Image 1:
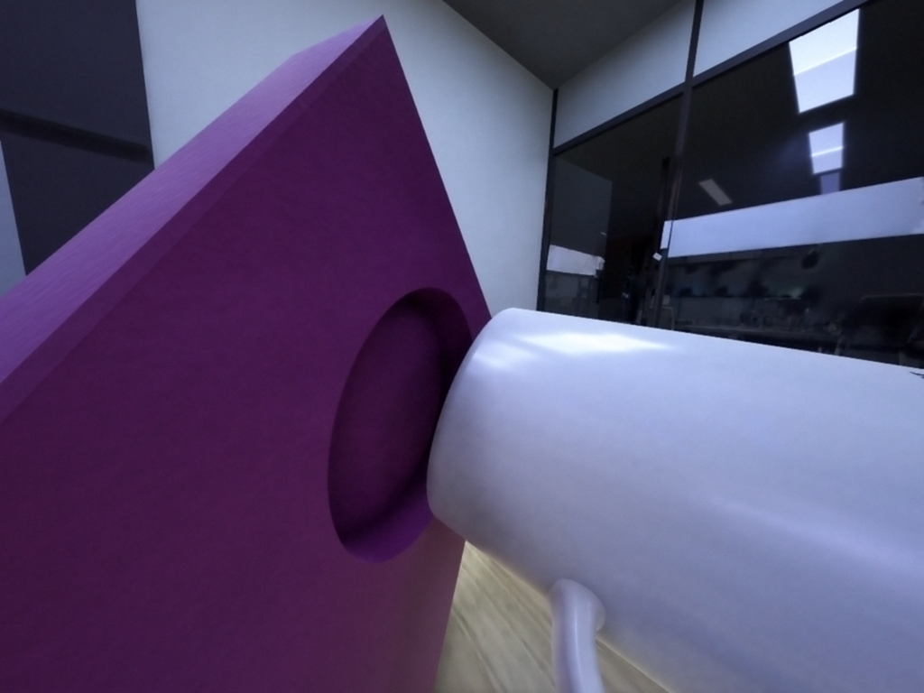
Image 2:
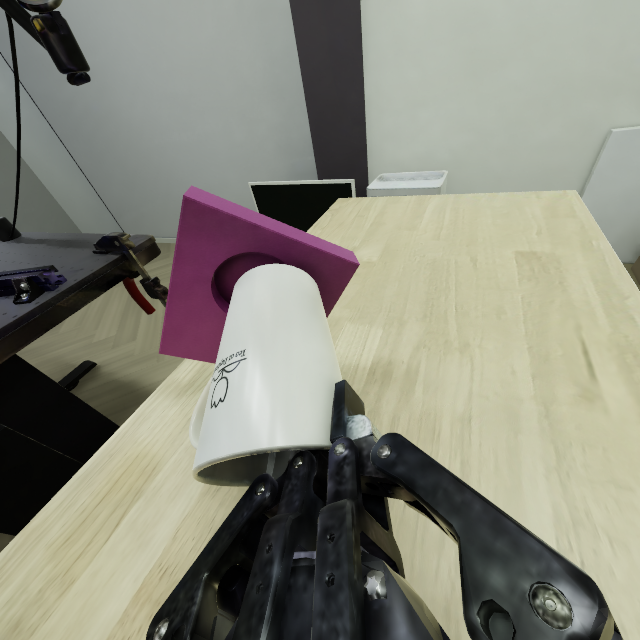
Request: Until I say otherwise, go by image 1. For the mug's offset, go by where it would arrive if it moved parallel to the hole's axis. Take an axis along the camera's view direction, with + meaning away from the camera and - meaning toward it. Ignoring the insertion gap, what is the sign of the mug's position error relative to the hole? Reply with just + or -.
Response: +
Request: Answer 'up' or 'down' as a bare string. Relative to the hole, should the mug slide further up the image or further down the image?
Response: down
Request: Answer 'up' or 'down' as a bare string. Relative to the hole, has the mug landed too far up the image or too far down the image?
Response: up
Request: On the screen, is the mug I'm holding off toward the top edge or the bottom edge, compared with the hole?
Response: top
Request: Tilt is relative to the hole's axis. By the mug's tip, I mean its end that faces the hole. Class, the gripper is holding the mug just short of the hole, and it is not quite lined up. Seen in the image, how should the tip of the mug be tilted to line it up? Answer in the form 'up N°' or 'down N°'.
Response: down 11.2°
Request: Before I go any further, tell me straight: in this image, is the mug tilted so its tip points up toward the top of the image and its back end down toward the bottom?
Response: Yes
